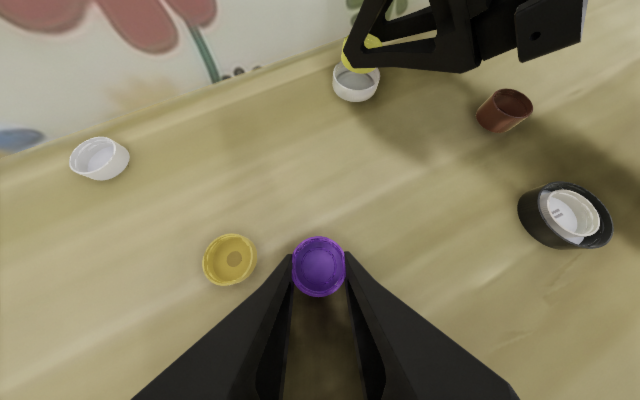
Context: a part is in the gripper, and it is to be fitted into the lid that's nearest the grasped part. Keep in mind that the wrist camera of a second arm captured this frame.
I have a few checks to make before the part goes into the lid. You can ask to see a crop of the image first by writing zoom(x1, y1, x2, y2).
zoom(290, 30, 390, 130)
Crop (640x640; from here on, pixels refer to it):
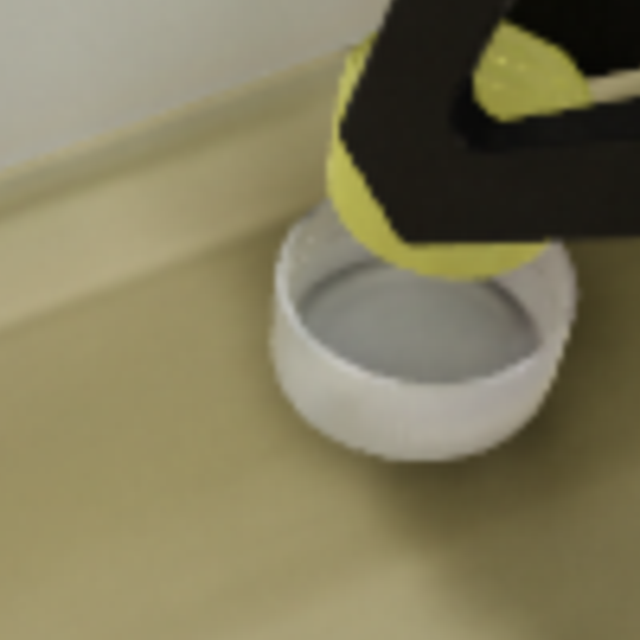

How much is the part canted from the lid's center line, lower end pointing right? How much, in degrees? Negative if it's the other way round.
-3

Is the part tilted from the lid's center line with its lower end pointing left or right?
Left

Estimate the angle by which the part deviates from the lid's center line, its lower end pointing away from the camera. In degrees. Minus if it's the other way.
1

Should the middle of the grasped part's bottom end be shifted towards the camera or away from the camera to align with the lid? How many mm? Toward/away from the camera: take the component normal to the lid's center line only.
0 mm
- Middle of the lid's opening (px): x=426, y=278
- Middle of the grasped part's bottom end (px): x=445, y=193
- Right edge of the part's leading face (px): x=562, y=218
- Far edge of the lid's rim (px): x=445, y=181
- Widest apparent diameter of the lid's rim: 284 px
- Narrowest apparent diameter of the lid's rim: 203 px
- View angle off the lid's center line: 54 degrees
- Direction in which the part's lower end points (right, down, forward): [-0.06, 0.30, 0.95]
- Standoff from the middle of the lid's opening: 11 mm
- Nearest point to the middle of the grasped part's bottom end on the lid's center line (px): x=443, y=192
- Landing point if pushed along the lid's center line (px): x=428, y=279
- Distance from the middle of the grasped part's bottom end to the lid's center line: 0 mm
